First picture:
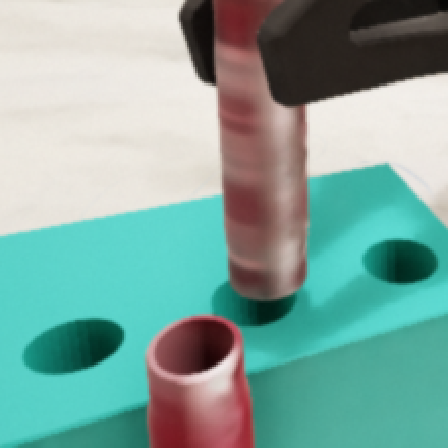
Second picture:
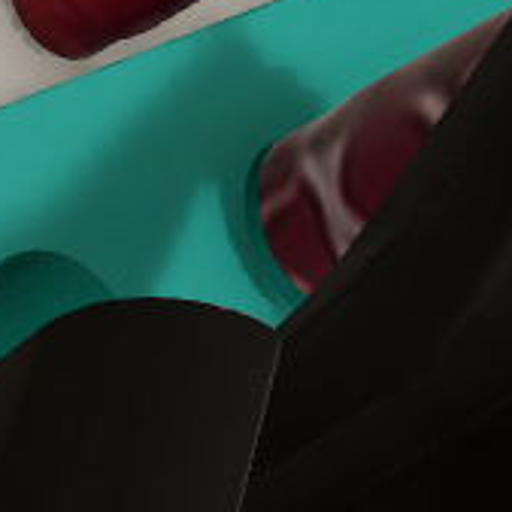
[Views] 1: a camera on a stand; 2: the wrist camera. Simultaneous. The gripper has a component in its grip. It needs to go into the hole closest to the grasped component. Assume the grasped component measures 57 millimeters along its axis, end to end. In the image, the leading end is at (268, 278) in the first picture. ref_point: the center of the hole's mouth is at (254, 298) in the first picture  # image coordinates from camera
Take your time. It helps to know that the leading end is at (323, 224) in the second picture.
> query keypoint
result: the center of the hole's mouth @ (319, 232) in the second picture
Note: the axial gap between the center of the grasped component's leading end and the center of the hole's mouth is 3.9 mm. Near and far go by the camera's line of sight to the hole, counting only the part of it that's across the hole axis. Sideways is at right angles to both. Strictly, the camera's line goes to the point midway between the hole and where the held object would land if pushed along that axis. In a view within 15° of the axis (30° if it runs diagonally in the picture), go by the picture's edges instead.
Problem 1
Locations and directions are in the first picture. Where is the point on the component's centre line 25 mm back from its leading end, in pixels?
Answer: (264, 158)
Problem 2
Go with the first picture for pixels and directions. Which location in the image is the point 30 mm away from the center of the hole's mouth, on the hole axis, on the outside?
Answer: (245, 153)
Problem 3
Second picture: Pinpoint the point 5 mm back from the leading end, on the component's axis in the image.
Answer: (358, 207)
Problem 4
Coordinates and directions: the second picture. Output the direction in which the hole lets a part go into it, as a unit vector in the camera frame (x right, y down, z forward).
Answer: [-0.59, 0.32, 0.74]
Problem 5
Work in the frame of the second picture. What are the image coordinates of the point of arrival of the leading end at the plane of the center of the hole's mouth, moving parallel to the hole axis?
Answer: (295, 236)
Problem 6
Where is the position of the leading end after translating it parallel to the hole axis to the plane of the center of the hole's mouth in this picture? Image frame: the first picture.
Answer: (269, 296)
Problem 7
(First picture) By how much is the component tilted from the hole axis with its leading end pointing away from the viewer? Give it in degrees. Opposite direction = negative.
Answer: 1
